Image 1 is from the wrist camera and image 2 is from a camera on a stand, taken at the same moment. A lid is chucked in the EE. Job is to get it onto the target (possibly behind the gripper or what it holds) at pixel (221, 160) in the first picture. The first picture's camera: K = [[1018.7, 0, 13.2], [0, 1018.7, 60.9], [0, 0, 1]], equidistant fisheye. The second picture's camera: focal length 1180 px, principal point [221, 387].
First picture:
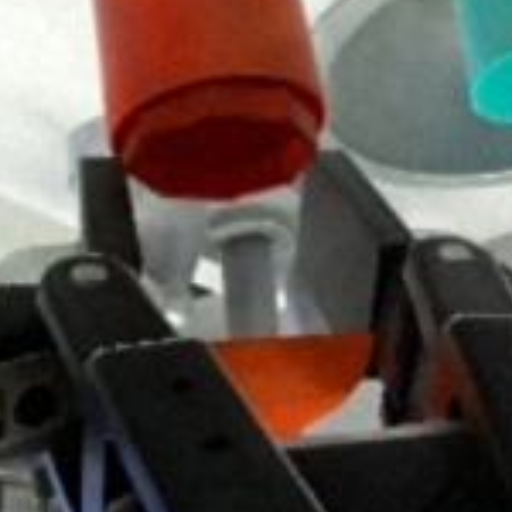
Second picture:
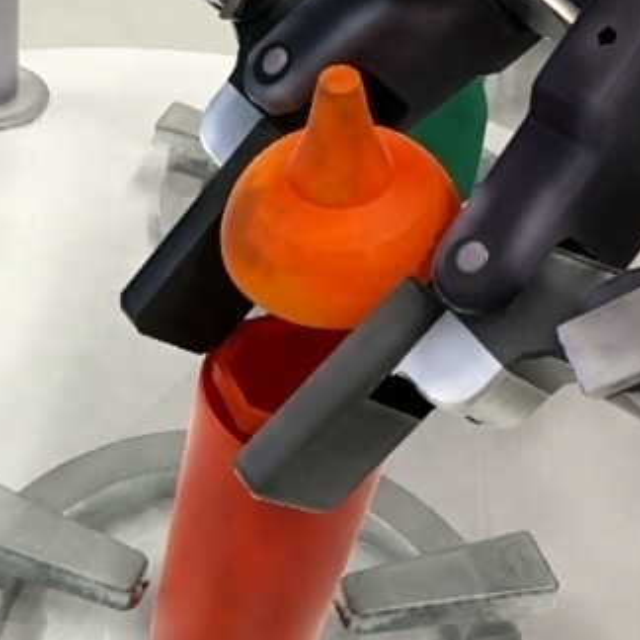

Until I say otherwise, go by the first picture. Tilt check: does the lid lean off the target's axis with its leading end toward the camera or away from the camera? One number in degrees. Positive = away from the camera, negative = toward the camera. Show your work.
If it were straight, the lid would be seen about 72° from end-on
It's seen about 87° from end-on
Its back end leans 87 - 72 = 15° away from the camera, so its leading end points toward the camera
So: -15
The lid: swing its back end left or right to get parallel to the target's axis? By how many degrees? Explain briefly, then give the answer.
Leading end at [246, 340]
10 mm back along its center line: [247, 412]
If it were straight, that would be at [250, 409]
The difference has a component of 2.8 px left
At about 7.34 px/mm, that's 2.8 / 7.34 = 0.4 mm
Its back end leans asin(0.4 / 10) = 2° that way, so its leading end points right
So: 2° right
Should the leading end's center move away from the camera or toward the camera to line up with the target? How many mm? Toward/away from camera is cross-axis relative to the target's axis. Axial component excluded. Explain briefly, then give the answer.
The first picture: leading end at [246, 340], target at [221, 160]
The second picture: leading end at [342, 235], target at [306, 368]
Let g be the gap along the axis, d the offset away from the first picture's camera, and s the offset to the right in the first picture
s ≈ 1.7 mm
In the first picture it looks 25.3 mm out along the axis: 0.88 g + 0.47 d = 25.3
In the second picture it looks 19.9 mm out along the axis: 0.74 g - 0.55 d - 0.4 s = 19.9
Solving: g = 28.4 mm, d = 0.7 mm
So: 0.7 mm toward
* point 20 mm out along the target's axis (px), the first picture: [230, 284]
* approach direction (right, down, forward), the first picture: [0.03, -0.83, 0.56]
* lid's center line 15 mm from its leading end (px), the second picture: [338, 157]
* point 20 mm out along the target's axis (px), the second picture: [327, 272]
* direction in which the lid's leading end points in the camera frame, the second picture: [0.12, 0.59, 0.80]
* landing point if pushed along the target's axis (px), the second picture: [311, 375]
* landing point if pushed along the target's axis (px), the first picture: [232, 160]
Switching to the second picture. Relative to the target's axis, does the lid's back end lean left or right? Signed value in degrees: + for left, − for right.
11
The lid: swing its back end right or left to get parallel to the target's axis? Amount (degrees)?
11° right
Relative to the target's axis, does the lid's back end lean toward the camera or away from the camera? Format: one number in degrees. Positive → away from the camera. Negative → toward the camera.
-11
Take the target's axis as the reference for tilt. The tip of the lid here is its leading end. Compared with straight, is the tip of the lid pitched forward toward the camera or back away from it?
The tip is pitched back away from the camera.
